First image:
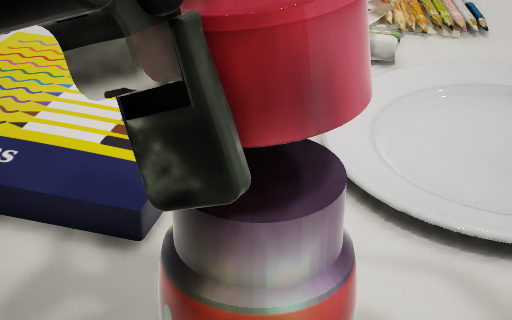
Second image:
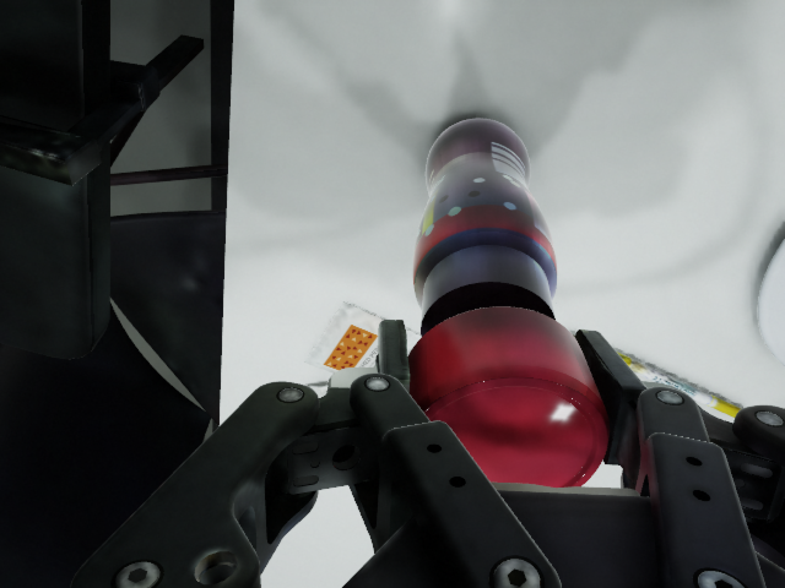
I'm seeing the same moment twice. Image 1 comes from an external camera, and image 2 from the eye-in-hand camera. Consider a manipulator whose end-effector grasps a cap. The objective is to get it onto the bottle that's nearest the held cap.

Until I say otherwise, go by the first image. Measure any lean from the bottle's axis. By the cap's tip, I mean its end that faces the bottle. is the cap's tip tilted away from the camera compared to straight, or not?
no
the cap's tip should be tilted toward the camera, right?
no
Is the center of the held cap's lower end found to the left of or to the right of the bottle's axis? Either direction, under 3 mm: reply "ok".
ok
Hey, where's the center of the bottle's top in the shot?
(259,171)
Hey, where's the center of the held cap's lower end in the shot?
(259,101)
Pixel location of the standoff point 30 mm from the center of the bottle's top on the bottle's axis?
(260,53)
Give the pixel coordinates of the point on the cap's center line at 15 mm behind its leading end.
(252,37)
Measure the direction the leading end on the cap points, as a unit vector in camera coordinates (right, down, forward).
[0.11, 0.90, 0.42]
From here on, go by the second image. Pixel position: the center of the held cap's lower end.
(491,379)
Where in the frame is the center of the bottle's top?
(487,333)
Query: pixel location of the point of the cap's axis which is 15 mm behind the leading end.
(498,416)
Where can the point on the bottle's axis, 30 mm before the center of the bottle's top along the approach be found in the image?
(494,411)
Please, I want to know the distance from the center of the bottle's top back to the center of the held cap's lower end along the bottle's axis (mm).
18.5
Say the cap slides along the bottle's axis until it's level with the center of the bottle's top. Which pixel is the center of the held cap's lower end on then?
(487,333)
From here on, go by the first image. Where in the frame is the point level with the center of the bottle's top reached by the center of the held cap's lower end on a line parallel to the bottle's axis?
(258,171)
